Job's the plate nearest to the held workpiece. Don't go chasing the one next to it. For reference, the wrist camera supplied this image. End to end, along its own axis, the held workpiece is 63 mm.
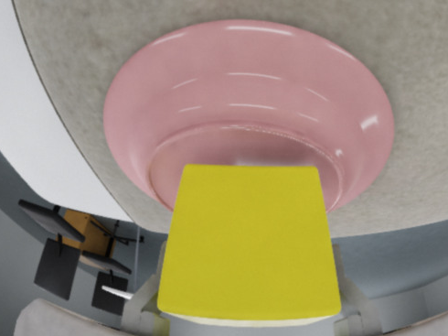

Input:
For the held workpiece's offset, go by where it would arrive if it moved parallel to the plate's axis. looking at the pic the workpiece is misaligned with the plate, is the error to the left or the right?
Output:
to the right

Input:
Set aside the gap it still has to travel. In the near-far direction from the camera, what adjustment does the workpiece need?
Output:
Move it farther from the camera.

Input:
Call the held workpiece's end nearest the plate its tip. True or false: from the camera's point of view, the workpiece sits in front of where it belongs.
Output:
True

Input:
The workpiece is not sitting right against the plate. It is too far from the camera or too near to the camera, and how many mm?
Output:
Too near to the camera, by 20.1 mm.

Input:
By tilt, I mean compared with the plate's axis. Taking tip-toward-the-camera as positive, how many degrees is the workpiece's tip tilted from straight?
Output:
-2 degrees
